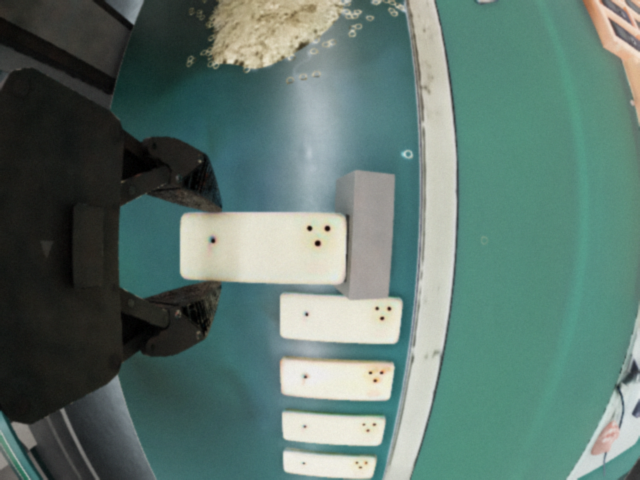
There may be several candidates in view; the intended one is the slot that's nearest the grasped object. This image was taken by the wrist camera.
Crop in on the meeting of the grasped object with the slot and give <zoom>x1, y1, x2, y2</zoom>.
<zoom>120, 40, 460, 380</zoom>
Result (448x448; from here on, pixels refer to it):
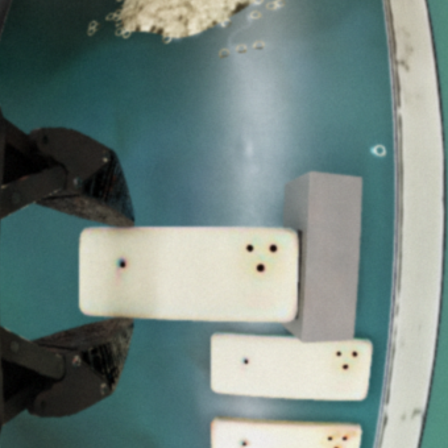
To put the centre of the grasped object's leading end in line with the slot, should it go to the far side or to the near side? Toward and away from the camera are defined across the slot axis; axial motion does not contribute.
Far side
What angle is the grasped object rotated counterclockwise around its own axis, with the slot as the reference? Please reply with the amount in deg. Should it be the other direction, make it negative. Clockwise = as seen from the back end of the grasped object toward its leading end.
5
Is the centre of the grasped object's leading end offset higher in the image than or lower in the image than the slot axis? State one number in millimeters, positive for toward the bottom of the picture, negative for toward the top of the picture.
-0.2
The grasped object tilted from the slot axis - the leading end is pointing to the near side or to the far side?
Near side
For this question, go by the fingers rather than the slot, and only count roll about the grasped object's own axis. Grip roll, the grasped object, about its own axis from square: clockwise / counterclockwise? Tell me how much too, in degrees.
0°
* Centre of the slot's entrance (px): [297, 275]
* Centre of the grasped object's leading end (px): [297, 275]
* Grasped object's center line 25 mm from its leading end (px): [250, 274]
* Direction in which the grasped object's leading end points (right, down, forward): [1.00, 0.01, 0.02]
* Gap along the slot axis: 2.7 mm
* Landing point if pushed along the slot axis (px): [302, 275]
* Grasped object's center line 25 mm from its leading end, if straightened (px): [251, 274]
